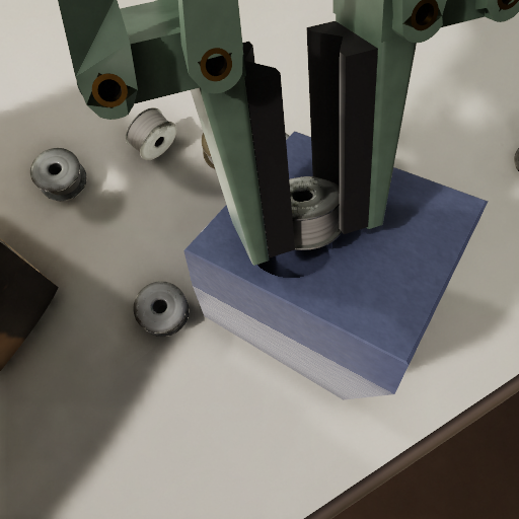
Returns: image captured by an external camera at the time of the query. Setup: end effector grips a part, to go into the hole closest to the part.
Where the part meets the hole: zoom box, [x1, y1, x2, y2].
[200, 150, 420, 370]
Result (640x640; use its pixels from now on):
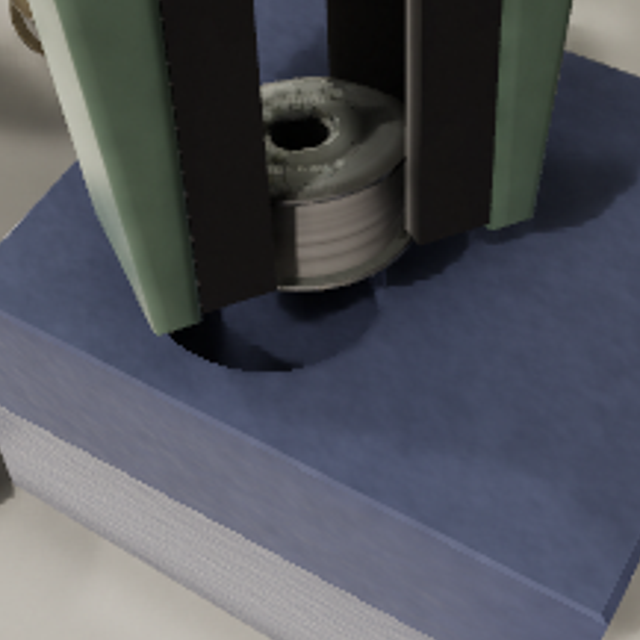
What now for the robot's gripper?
Tilt the part's rear end 8° right and 12° toward the camera, pivoting on its leading end. Shift the part 4.5 mm left and 2.3 mm toward the camera. Then slide it straight in.
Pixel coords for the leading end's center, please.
(309, 229)
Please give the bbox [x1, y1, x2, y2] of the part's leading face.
[202, 168, 418, 297]
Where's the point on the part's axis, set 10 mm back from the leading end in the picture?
(301, 146)
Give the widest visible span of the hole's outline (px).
243 px
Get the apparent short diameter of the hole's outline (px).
186 px
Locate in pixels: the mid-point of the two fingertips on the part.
(305, 188)
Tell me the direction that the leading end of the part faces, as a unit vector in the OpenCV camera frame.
[0.14, 0.77, 0.63]
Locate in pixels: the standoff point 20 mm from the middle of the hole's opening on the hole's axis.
(268, 134)
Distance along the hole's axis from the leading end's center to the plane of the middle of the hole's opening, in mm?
4.5 mm
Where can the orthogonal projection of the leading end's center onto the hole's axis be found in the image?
(264, 244)
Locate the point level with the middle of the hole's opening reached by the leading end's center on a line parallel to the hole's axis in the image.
(307, 258)
